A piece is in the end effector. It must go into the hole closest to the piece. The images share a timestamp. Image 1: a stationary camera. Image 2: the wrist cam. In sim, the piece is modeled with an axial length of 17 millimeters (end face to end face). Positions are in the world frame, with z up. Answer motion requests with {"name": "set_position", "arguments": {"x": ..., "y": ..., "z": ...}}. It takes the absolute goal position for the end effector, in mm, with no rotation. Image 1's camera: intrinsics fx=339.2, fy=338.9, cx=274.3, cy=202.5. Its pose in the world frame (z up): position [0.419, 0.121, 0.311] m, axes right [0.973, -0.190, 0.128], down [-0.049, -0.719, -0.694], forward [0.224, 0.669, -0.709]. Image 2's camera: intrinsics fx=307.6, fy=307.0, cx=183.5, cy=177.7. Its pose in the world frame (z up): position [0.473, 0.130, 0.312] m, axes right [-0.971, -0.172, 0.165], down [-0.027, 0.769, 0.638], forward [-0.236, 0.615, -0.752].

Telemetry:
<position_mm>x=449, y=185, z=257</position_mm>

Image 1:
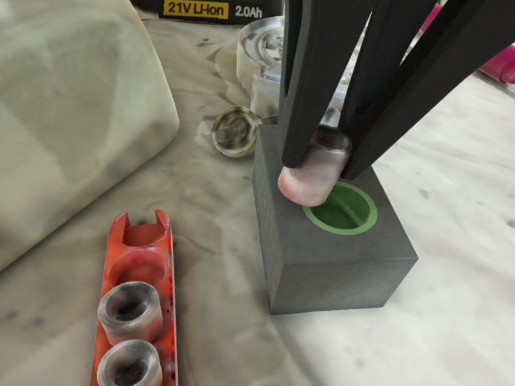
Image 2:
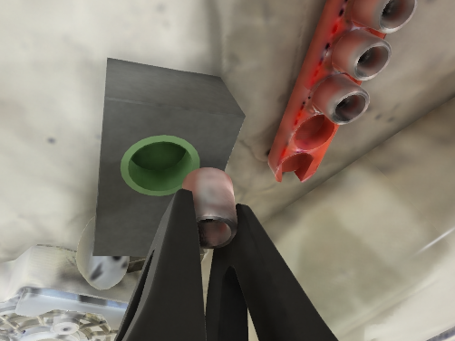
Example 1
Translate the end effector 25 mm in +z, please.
{"name": "set_position", "arguments": {"x": 449, "y": 185, "z": 282}}
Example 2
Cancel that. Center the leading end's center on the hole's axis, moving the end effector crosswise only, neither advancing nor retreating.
{"name": "set_position", "arguments": {"x": 461, "y": 184, "z": 257}}
